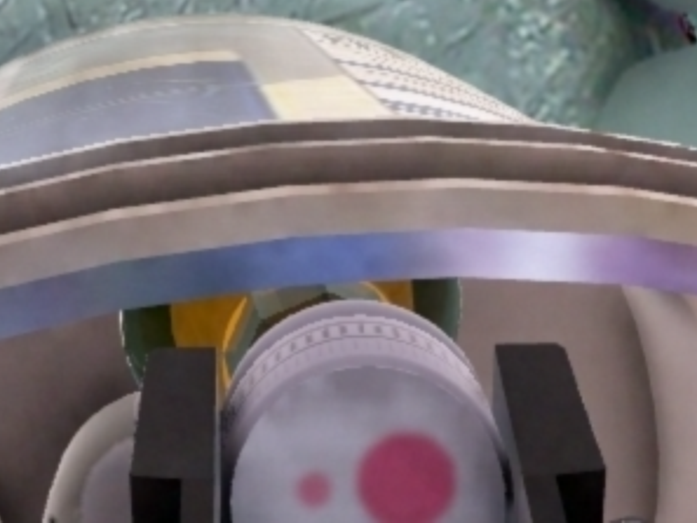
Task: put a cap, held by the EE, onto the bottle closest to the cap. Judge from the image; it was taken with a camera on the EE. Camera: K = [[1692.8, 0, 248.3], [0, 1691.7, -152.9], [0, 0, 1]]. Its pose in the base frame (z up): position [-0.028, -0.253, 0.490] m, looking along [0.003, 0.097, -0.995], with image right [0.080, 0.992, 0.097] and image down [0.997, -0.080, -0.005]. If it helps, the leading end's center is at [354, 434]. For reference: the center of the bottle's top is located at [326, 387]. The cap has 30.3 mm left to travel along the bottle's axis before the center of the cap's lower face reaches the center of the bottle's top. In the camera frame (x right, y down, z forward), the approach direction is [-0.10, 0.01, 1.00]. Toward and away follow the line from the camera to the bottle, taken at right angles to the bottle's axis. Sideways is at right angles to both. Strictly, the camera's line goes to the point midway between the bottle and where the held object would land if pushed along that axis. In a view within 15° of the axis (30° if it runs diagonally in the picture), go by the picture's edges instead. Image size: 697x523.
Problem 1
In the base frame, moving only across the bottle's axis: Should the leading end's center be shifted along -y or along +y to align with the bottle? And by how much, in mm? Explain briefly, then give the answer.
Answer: Move right ≈ -0.7 mm, along [-0.34, 0.94, 0.00]
Move farther from the camera ≈ 4.6 mm, along [0.94, 0.34, 0.00]
y: -0.7 × 0.94 + 4.6 × 0.34 = 0.9 mm
Answer: 0.9 mm +y
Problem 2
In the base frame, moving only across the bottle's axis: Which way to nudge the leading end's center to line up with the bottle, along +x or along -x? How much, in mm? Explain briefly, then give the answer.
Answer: Move right ≈ -0.7 mm, along [-0.34, 0.94, 0.00]
Move farther from the camera ≈ 4.6 mm, along [0.94, 0.34, 0.00]
x: -0.7 × -0.34 + 4.6 × 0.94 = 4.6 mm
Answer: 4.6 mm +x
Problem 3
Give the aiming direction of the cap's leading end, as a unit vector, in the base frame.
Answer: [-0.01, 0.09, -1.00]
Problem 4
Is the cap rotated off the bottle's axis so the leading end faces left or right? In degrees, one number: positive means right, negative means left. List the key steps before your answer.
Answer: Leading end at [354, 434]
10 mm back along its center line: [361, 469]
If it were straight, that would be at [370, 467]
The difference has a component of 8.7 px left
At about 9.93 px/mm, that's 8.7 / 9.93 = 0.9 mm
Its back end leans asin(0.9 / 10) = 5° that way, so its leading end points right
Answer: 5
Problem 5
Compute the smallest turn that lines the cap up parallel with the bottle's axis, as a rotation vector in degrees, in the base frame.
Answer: [-5, -1, 0]
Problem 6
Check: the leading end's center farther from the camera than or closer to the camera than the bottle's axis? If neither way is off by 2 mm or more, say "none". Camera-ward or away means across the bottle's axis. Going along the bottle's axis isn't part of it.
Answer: closer
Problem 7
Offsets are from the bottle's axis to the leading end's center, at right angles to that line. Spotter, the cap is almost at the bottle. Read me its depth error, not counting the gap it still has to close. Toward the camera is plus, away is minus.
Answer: +4.6 mm
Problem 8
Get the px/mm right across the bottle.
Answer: 8.0
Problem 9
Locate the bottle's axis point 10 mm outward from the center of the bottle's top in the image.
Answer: [338, 413]
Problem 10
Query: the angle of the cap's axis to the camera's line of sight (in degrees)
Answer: 20
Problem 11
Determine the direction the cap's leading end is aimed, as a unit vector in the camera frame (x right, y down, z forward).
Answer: [-0.01, -0.01, 1.00]
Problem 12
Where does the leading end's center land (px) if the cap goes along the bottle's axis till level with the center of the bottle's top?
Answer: [316, 351]
